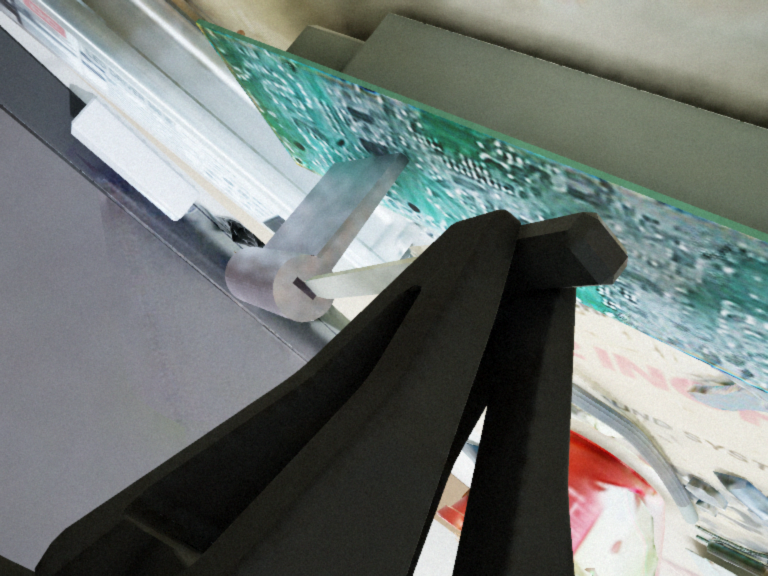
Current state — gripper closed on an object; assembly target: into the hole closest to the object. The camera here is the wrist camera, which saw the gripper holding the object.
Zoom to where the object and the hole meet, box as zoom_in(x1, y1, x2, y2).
zoom_in(260, 240, 360, 340)
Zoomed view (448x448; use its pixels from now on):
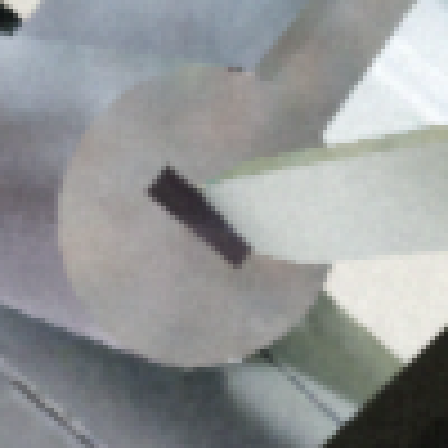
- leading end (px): (229, 220)
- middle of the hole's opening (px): (202, 217)
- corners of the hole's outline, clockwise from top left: (167, 164), (259, 241), (237, 269), (145, 192)
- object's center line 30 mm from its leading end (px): (422, 192)
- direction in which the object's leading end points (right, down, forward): [-0.40, 0.05, 0.91]
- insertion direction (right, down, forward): [-0.43, -0.09, 0.90]
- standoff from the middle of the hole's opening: 3.2 mm
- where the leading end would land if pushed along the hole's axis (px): (210, 215)
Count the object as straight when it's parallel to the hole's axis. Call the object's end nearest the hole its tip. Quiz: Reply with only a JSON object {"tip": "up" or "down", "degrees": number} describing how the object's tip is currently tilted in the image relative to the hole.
{"tip": "down", "degrees": 7}
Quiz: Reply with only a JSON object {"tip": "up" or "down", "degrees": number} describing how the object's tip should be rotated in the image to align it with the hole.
{"tip": "up", "degrees": 7}
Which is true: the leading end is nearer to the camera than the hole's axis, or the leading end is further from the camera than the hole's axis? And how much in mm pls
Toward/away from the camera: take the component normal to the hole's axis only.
further, 0.4 mm
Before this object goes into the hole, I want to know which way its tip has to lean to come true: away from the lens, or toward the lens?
Toward the lens
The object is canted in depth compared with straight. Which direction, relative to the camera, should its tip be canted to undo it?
Toward the camera
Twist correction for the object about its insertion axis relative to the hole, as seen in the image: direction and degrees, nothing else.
counterclockwise 7°
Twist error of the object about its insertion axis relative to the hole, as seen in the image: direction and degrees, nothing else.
clockwise 7°
